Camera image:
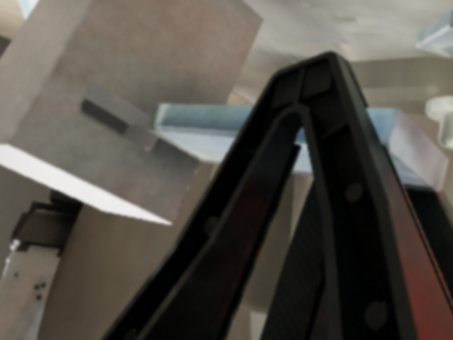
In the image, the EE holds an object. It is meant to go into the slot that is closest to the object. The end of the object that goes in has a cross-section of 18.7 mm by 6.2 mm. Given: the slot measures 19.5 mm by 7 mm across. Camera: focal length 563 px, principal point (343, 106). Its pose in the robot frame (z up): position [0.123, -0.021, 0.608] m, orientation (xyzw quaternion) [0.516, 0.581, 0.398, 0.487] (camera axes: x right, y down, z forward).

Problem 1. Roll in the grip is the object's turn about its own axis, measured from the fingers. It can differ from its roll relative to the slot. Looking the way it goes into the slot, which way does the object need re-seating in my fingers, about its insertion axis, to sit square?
Counterclockwise
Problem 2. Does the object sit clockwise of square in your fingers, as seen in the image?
Yes
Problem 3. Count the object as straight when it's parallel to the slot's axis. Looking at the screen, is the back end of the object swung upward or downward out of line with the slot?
downward
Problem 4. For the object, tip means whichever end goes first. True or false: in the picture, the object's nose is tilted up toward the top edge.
True
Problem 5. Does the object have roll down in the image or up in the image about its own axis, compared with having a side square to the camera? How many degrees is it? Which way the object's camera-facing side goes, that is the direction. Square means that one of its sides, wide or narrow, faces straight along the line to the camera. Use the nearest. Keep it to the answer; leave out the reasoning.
Up, 22°
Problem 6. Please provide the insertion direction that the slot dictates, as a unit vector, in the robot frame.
[0.61, -0.79, 0.00]
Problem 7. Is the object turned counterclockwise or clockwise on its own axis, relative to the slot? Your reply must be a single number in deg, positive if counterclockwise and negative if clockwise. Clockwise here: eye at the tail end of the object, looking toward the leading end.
+2
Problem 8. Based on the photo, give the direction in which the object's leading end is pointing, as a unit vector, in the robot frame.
[0.59, -0.80, -0.03]
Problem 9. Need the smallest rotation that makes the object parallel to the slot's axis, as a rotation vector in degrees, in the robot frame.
[-1, -1, 1]
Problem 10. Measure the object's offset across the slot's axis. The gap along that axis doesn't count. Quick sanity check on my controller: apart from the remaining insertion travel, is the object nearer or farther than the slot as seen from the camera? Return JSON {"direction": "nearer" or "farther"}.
{"direction": "farther"}
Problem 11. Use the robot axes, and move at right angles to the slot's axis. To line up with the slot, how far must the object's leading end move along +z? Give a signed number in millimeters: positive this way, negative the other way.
-0.7
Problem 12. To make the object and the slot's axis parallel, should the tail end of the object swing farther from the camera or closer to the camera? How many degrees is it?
Closer, 1°
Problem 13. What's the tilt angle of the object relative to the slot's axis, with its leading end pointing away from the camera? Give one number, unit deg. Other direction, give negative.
-1
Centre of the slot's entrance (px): (122, 117)
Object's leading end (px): (181, 134)
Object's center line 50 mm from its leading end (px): (357, 149)
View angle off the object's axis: 36°
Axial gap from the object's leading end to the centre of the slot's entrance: 3.8 mm
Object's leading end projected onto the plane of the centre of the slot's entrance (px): (171, 134)
